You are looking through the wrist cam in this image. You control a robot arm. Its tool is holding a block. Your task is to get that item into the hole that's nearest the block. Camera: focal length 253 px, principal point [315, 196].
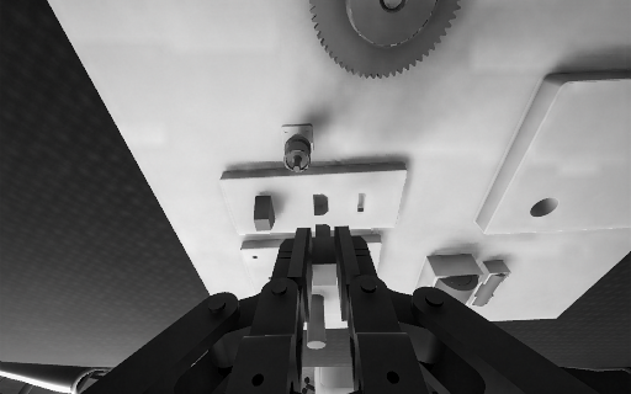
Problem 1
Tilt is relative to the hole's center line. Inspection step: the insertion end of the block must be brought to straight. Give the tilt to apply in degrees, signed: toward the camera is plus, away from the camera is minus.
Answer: -6.0°

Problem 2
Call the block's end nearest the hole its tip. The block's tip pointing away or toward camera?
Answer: toward

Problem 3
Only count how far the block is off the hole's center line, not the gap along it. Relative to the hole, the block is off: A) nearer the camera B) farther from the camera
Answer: A

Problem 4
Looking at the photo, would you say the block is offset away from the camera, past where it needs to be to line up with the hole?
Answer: No

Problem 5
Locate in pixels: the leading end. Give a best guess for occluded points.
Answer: [323, 233]

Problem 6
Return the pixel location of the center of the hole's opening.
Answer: [321, 205]

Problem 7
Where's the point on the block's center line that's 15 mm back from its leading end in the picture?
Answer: [323, 256]

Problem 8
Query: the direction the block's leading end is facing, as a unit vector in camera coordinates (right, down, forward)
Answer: [0.00, -0.70, 0.72]

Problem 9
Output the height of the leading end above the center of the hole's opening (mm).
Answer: 29.9

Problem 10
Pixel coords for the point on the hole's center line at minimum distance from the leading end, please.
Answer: [323, 238]

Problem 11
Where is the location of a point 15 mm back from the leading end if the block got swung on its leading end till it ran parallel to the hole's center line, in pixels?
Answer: [324, 254]

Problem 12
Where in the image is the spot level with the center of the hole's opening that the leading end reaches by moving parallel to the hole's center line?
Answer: [320, 200]
